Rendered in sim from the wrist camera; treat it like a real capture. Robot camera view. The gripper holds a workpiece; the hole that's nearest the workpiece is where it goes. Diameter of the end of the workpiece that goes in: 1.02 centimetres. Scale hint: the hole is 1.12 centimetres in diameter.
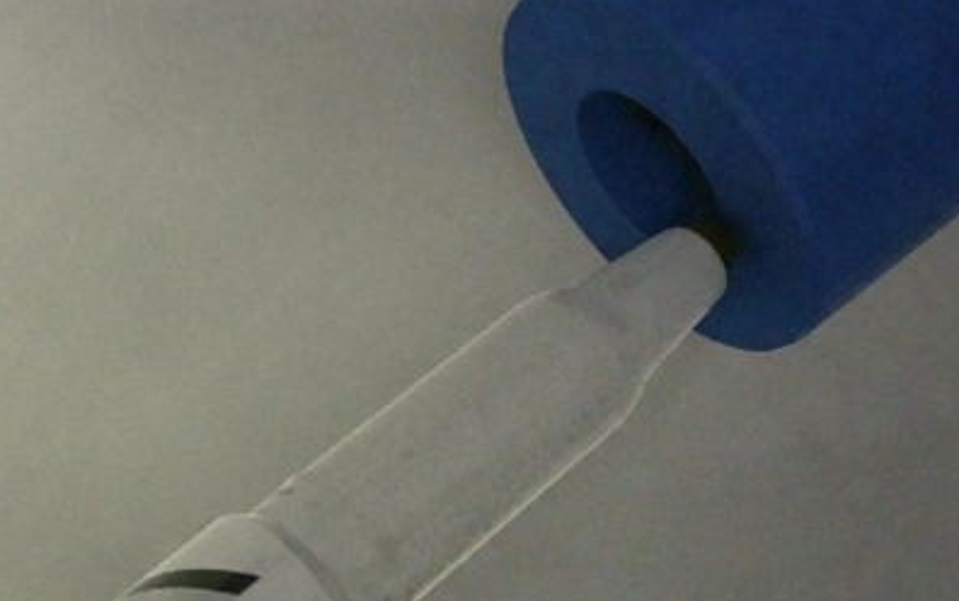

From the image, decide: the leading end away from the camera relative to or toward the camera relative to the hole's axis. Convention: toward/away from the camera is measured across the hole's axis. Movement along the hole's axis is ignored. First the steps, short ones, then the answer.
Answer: Leading end at [726, 235], hole at [648, 176]
Gap along the axis ≈ 0.1 mm
Pushed straight in, it lands at [728, 234]
Its miss has a component of 25.9 px toward the camera
Scale that way ≈ 8.33 px/mm
Offset = 25.9 / 8.33 = 3.1 mm
So: Toward
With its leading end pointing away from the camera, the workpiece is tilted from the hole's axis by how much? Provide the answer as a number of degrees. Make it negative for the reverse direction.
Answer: 8
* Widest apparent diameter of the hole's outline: 206 px
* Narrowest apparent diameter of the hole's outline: 91 px
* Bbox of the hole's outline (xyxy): [577, 90, 723, 260]
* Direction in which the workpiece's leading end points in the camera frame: [0.76, -0.60, 0.23]
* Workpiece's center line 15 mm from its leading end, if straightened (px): [509, 405]
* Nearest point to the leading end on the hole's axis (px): [646, 177]
